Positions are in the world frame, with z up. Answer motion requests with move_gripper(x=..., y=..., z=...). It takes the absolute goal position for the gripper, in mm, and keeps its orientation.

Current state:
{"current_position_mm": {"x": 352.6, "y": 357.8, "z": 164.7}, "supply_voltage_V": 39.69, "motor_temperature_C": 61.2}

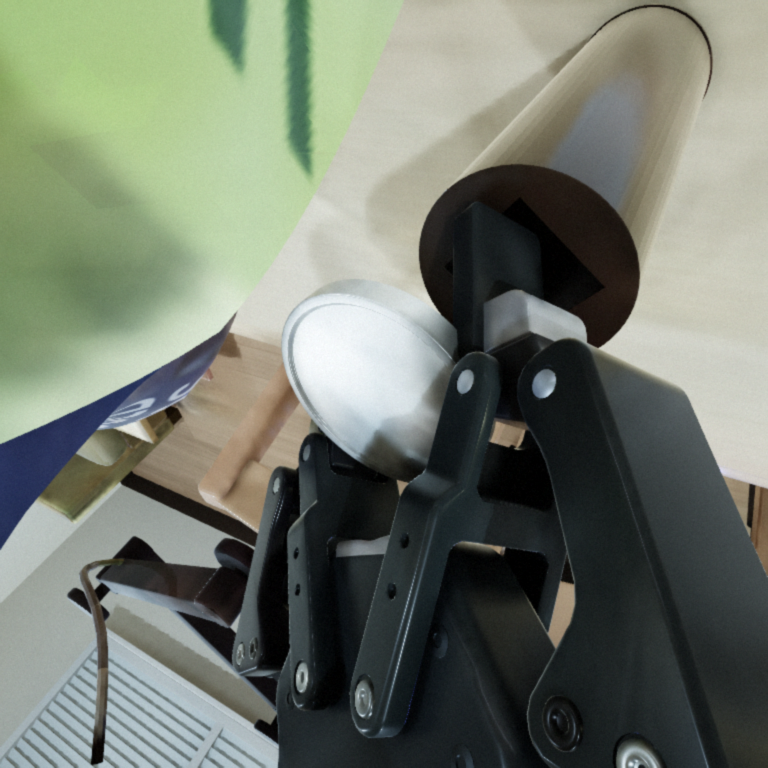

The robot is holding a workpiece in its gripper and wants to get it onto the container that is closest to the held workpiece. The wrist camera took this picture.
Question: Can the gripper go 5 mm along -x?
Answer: move_gripper(x=347.6, y=357.8, z=164.7)
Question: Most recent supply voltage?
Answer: 39.69 V
